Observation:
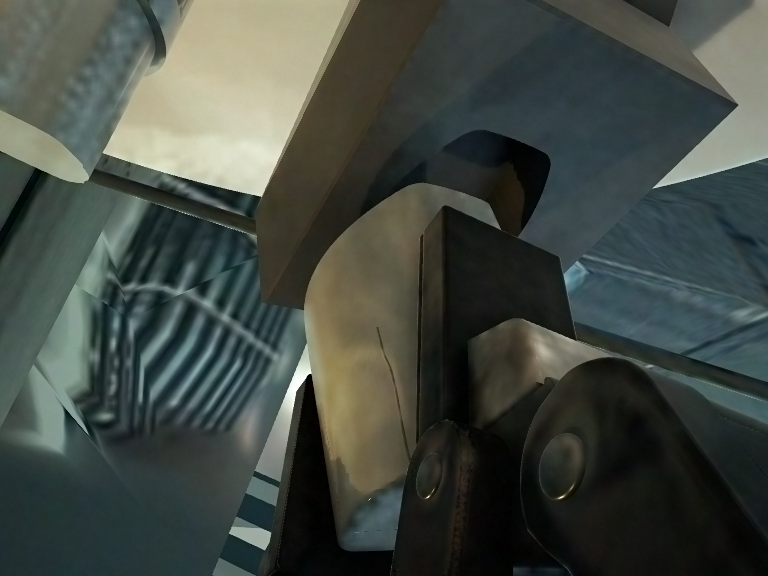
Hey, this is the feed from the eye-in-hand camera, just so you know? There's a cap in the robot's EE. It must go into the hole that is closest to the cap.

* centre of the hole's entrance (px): [445, 229]
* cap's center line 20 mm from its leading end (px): [414, 362]
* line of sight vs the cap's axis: 52°
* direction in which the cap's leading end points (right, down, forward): [-0.18, -0.77, 0.61]
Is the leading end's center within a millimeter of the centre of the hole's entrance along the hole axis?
no
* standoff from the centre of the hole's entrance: 10.0 mm
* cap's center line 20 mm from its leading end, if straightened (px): [413, 362]
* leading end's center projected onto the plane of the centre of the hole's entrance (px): [382, 236]
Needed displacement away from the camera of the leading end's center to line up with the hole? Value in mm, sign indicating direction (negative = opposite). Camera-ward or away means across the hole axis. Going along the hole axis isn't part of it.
3.4
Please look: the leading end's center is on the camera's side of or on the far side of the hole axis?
camera's side
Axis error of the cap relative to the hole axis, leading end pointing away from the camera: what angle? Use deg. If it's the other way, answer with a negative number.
-1
